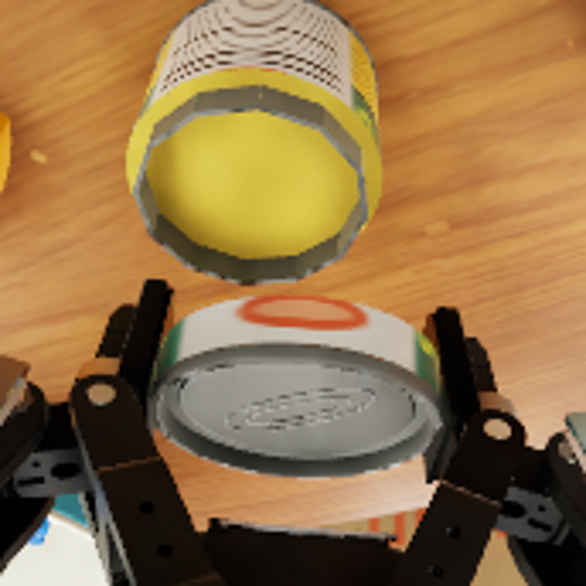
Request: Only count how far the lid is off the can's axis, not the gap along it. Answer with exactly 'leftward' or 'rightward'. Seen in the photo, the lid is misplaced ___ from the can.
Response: rightward
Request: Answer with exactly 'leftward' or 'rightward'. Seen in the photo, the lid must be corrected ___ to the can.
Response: leftward
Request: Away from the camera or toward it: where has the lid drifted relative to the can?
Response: Away from it
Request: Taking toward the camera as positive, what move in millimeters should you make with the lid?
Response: 21 mm
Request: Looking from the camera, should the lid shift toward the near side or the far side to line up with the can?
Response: Near side
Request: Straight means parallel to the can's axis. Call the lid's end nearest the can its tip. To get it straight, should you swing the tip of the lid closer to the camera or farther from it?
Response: farther
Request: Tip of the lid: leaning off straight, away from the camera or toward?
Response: Toward
